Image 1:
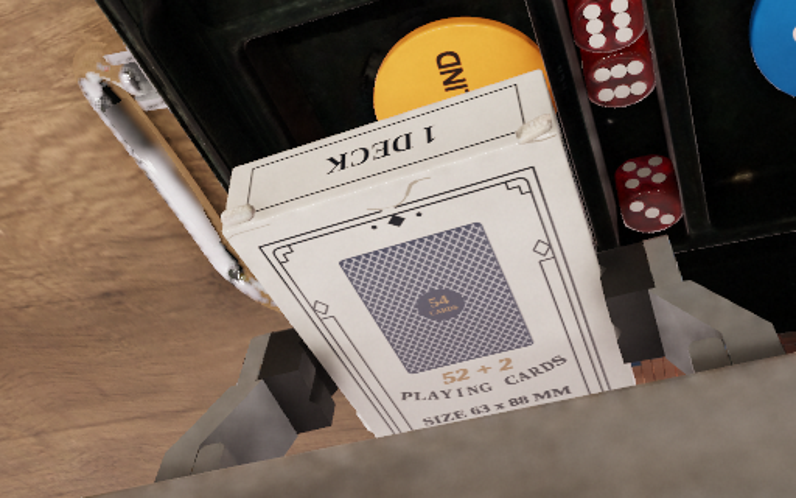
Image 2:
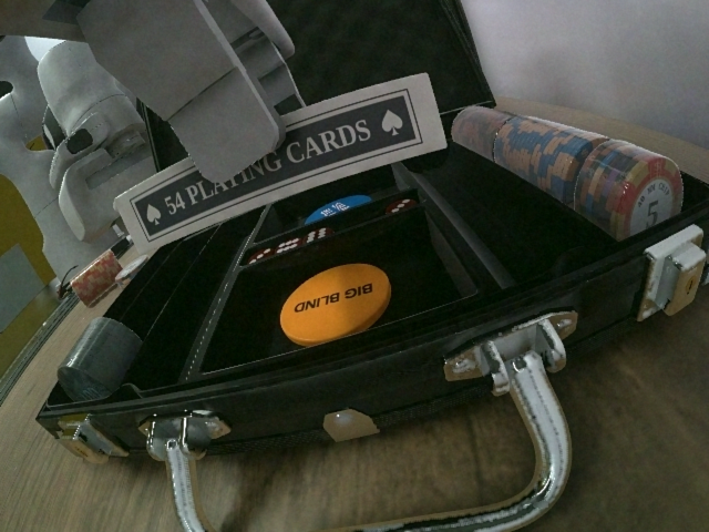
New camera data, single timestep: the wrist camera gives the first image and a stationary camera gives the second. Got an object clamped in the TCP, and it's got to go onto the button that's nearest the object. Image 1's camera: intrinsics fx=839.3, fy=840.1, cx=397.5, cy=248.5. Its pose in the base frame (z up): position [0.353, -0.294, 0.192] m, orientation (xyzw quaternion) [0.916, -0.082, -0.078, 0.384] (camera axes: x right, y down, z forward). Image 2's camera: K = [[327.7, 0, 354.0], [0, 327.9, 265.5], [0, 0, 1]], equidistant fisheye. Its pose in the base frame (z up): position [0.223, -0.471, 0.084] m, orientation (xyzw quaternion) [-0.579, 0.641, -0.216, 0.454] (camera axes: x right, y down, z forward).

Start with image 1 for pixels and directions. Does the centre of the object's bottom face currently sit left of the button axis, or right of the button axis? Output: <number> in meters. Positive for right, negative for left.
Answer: -0.001
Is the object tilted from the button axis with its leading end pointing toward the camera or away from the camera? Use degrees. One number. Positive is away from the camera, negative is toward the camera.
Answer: 0
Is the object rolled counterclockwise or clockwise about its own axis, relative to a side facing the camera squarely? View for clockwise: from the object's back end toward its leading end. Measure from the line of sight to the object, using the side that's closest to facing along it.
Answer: counterclockwise
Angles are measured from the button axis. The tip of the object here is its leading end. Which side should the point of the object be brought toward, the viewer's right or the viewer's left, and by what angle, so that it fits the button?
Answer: The viewer's right, 6°
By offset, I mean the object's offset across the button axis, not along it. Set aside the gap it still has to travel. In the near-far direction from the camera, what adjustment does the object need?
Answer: Move it nearer the camera.
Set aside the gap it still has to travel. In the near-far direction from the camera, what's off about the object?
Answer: It's too far from the camera.
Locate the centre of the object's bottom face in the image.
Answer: (451, 266)
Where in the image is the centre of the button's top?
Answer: (464, 106)
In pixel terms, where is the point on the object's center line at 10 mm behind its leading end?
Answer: (454, 299)
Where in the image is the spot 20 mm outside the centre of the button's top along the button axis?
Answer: (462, 154)
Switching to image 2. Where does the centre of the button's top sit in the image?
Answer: (332, 297)
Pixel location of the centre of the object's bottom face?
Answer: (291, 179)
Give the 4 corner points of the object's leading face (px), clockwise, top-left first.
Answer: (139, 256), (213, 201), (403, 135), (448, 148)
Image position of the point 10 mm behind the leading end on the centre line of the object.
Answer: (281, 152)
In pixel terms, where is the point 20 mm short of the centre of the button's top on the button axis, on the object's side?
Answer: (313, 257)
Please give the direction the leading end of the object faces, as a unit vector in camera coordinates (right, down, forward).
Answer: [0.30, 0.86, 0.41]
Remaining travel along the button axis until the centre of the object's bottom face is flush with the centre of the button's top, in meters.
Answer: 0.052 m
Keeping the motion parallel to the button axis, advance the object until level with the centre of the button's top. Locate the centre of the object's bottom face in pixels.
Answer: (344, 298)
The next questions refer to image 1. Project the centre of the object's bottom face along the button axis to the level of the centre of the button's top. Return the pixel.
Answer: (458, 125)
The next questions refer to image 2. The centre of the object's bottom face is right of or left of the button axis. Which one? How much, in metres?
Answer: 0.005 m right
